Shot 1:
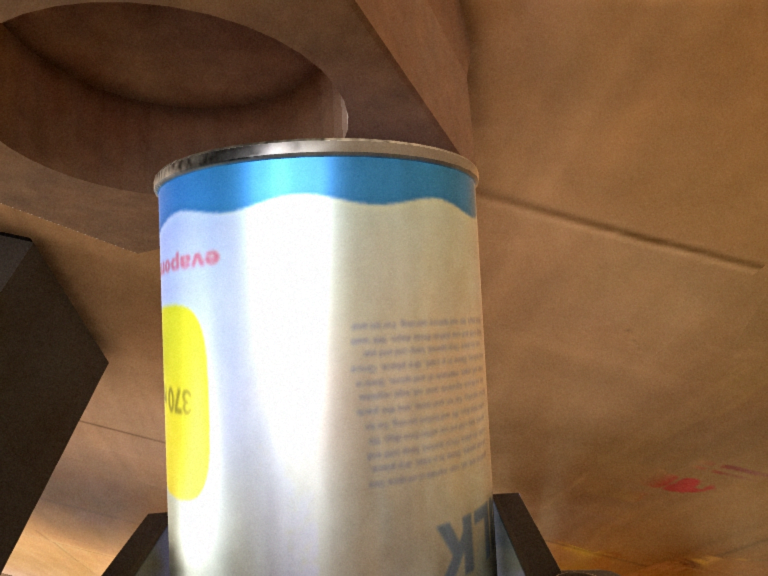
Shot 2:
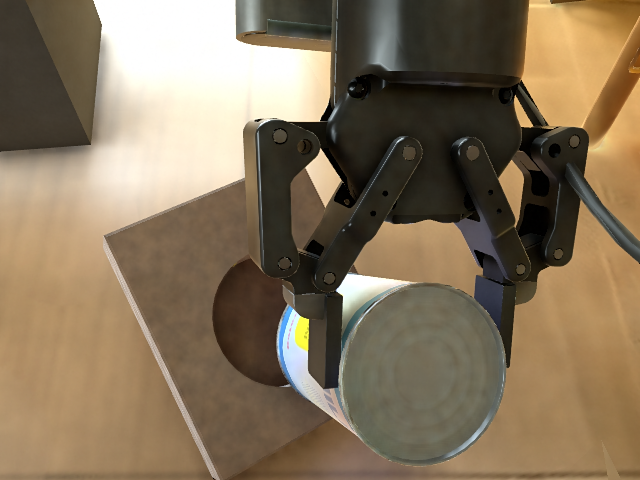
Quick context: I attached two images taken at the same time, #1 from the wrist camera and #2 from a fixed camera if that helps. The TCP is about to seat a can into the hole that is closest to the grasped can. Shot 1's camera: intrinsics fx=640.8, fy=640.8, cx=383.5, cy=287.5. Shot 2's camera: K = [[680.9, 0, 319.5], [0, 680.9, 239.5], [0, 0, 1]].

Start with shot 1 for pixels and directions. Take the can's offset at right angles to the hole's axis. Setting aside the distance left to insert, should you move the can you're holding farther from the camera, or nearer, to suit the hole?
Nearer

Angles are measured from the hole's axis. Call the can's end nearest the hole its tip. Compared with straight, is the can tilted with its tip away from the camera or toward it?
It's tilted with its tip toward the camera.

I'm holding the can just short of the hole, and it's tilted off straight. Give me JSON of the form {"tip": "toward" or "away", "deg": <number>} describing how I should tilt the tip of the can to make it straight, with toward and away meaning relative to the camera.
{"tip": "away", "deg": 11.9}

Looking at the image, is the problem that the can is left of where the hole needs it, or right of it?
It's right of it.

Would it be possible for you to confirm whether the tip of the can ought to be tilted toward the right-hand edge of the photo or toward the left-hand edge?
It ought to be tilted toward the right-hand edge.
